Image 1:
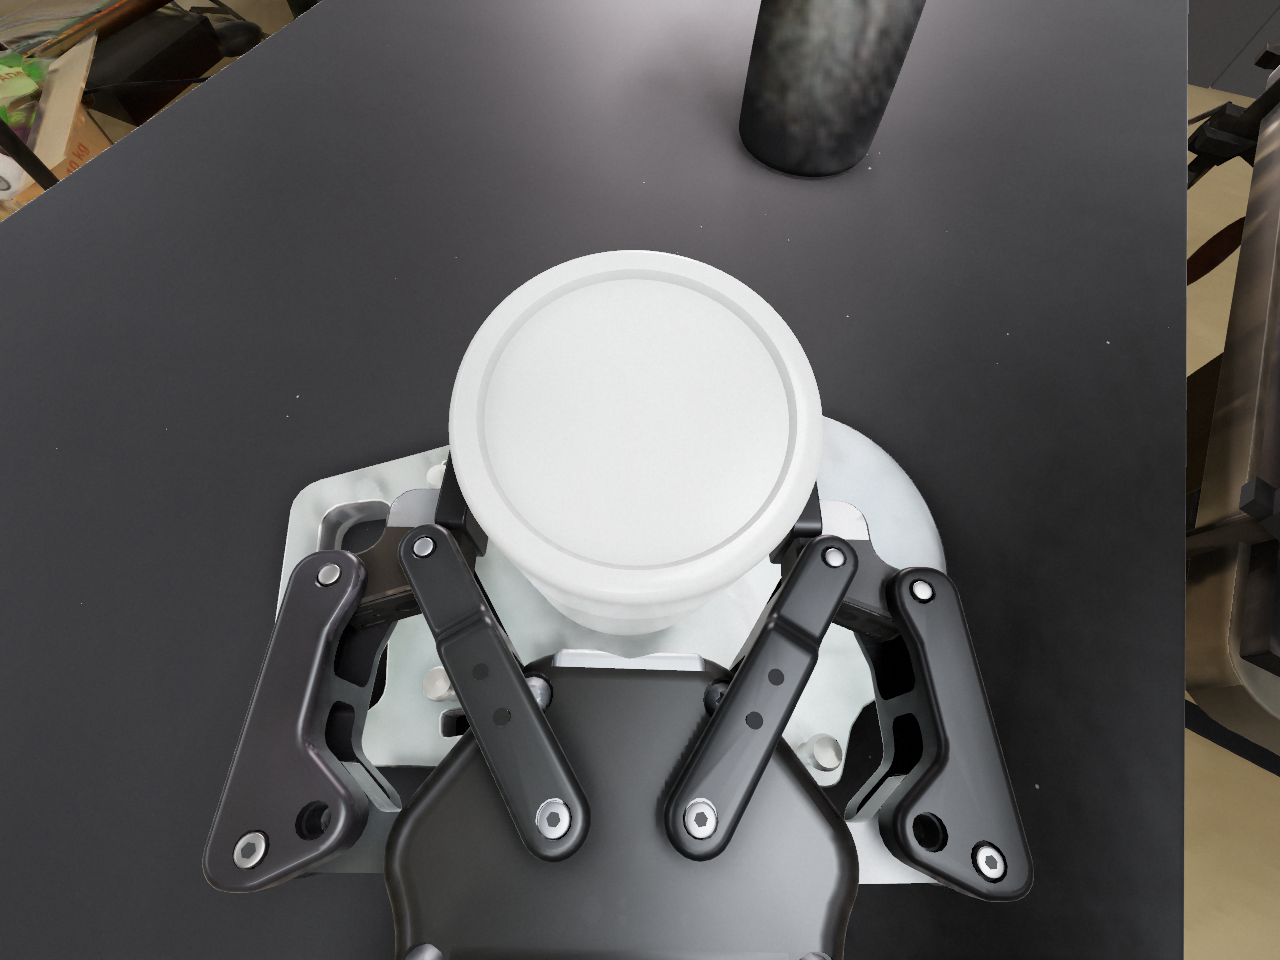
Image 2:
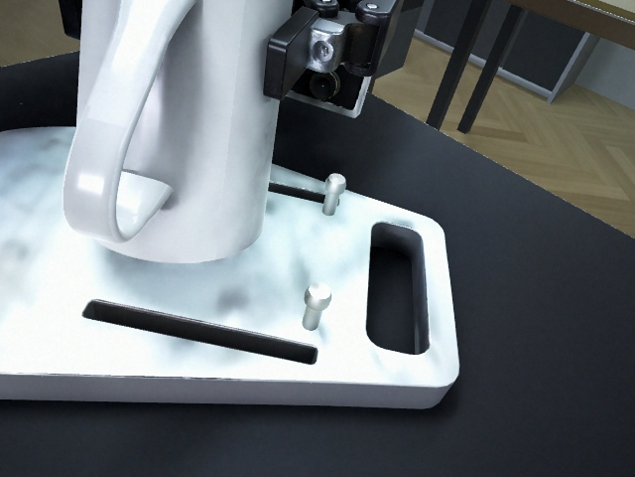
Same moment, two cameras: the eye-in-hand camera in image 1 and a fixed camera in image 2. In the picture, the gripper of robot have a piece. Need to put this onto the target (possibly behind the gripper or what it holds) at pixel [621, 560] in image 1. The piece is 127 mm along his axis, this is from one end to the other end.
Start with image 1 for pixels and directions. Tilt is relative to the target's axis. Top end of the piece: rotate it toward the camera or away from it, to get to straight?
Away

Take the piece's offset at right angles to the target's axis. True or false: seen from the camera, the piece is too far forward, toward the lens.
False

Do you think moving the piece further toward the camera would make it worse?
No

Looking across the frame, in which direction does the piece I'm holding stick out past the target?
To the right.

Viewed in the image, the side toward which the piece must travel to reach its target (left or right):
Left
